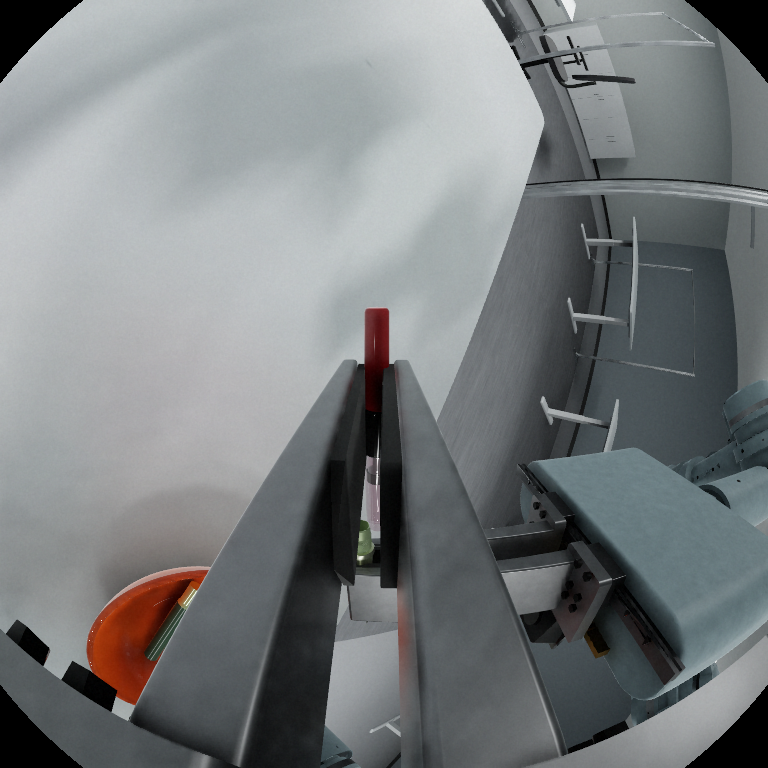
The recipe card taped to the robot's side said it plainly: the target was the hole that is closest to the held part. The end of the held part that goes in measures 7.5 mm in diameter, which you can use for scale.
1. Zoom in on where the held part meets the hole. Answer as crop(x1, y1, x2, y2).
crop(300, 410, 470, 580)
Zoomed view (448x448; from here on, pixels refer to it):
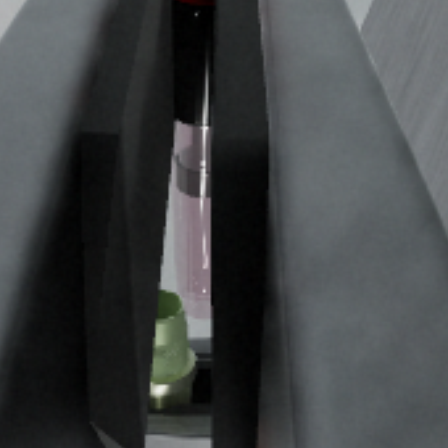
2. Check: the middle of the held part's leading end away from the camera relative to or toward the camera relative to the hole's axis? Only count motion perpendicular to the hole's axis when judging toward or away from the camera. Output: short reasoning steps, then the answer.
Leading end at (204, 306), hole at (155, 304)
Gap along the axis ≈ 5.8 mm
Pushed straight in, it lands at (204, 339)
Its miss has a component of 35.8 px toward the camera
Scale that way ≈ 4.39 px/mm
Offset = 35.8 / 4.39 = 8.2 mm
Final answer: toward
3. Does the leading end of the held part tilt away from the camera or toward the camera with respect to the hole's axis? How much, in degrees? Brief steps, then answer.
Leading end at (204, 306)
30 mm back along its center line: (202, 106)
If it were straight, that would be at (204, 95)
The difference has a component of 9.8 px toward the camera
At about 3.51 px/mm, that's 9.8 / 3.51 = 2.8 mm
Its tail end leans asin(2.8 / 30) = 5° that way, so its leading end points away from the camera
Final answer: 5° away
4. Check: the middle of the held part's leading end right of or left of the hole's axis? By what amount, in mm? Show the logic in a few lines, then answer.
Leading end at (204, 306), hole at (155, 304)
Gap along the axis ≈ 5.8 mm
Pushed straight in, it lands at (204, 339)
Its miss has a component of 48.1 px right
Scale that way ≈ 7.39 px/mm
Offset = 48.1 / 7.39 = 6.5 mm
Final answer: 6.5 mm right
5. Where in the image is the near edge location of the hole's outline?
(155, 320)
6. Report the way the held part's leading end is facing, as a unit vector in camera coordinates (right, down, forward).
[0.00, 0.95, 0.31]
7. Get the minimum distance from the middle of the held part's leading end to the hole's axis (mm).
10.4
